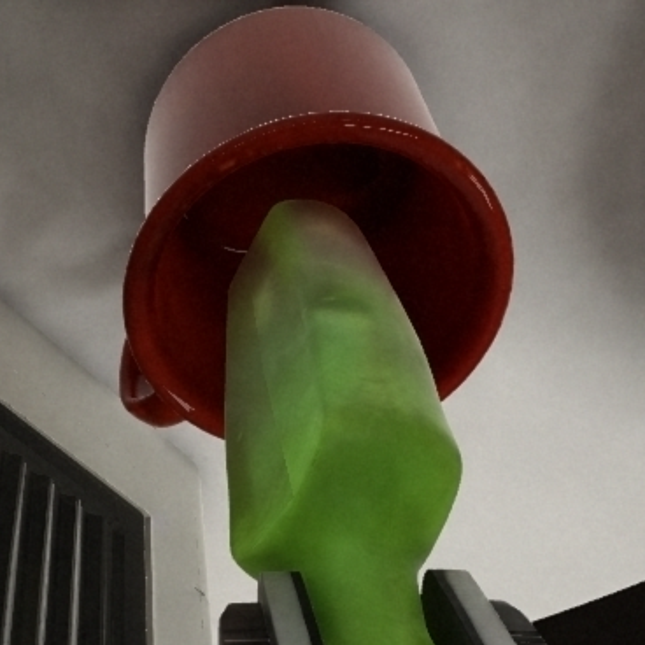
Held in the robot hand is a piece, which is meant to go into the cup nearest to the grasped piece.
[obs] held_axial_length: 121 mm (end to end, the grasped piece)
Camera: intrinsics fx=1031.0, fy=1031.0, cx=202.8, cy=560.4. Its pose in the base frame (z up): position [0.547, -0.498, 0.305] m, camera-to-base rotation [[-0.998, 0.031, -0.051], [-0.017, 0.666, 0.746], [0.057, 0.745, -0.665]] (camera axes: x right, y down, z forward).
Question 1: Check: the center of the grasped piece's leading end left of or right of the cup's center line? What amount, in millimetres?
Left, 3.2 mm

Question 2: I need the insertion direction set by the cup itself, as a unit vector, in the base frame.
[0.00, 0.00, -1.00]

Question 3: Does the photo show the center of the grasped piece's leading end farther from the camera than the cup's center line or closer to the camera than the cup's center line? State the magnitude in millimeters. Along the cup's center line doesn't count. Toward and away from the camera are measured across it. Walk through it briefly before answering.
Leading end at (293, 264), cup at (318, 311)
Gap along the axis ≈ 2.3 mm
Pushed straight in, it lands at (292, 259)
Its miss has a component of 56.9 px closer to the camera
Scale that way ≈ 3.69 px/mm
Offset = 56.9 / 3.69 = 15.4 mm
Answer: Closer, 15.4 mm

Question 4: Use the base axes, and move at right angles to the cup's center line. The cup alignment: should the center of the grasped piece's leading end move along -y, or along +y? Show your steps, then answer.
Move right ≈ 3.2 mm, along [-0.96, -0.27, 0.00]
Move farther from the camera ≈ 15.4 mm, along [-0.27, 0.96, 0.00]
y: 3.2 × -0.27 + 15.4 × 0.96 = 13.9 mm
Answer: +y

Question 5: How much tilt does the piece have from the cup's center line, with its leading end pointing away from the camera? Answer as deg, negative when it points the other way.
1
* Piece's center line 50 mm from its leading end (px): (322, 406)
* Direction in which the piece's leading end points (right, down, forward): [-0.05, -0.73, 0.68]
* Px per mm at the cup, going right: 4.3
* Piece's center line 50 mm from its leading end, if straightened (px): (324, 409)
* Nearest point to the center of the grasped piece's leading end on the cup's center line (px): (319, 316)
